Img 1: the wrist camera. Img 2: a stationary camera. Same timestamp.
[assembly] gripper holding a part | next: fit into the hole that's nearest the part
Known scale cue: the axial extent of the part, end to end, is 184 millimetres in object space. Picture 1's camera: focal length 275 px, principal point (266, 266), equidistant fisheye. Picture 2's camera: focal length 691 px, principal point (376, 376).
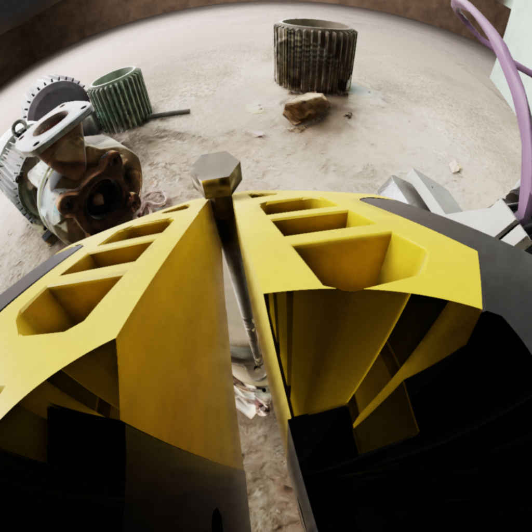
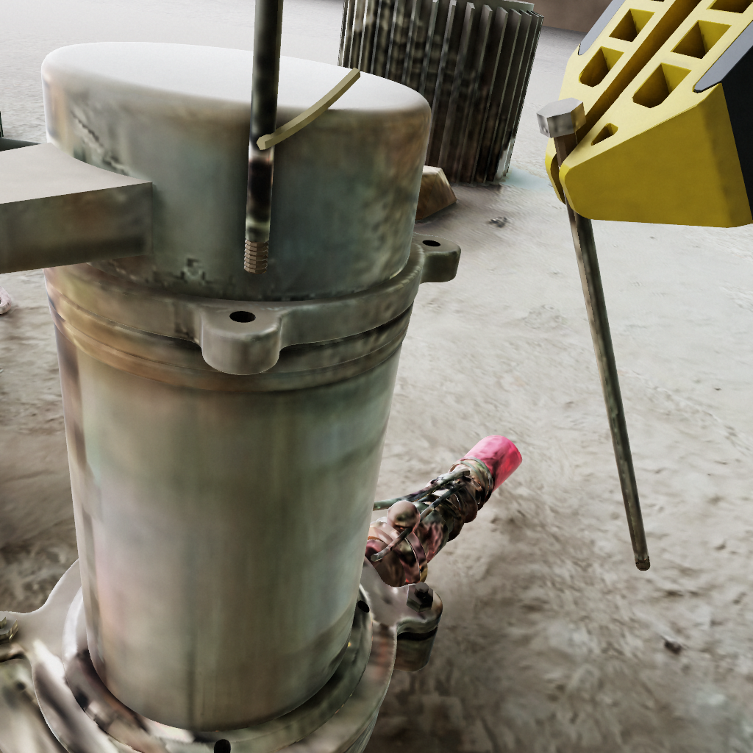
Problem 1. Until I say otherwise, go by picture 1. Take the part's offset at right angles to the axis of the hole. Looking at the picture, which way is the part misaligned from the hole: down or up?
Up
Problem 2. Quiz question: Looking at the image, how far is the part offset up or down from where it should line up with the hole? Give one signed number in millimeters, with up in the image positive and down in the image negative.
+2.4 mm
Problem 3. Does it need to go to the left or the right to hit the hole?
left
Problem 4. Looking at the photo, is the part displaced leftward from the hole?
No
